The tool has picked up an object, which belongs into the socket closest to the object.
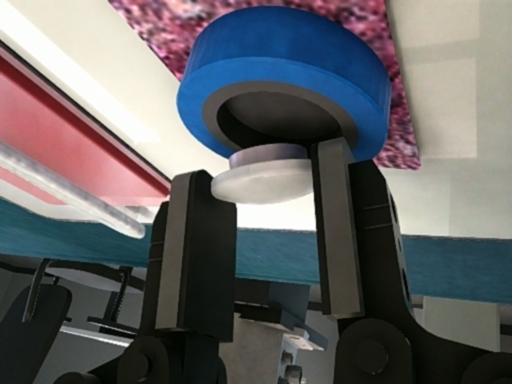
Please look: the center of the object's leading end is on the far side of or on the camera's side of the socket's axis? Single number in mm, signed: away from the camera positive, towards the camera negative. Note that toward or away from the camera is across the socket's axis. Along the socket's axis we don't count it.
5.3

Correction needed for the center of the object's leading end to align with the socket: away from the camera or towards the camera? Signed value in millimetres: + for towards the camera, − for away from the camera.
5.3

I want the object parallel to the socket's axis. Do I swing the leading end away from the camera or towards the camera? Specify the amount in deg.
Away, 11°

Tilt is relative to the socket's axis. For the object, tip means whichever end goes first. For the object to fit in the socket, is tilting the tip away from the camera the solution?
Yes

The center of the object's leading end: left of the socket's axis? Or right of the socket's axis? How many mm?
Left, 1.3 mm

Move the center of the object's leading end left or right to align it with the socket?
Right
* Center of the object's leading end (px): (267, 156)
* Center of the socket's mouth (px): (278, 130)
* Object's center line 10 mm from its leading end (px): (272, 195)
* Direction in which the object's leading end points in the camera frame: [-0.12, -0.97, 0.20]
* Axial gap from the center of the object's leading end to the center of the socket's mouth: 4.6 mm
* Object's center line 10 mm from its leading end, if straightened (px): (259, 192)
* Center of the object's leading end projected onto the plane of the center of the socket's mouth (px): (271, 140)
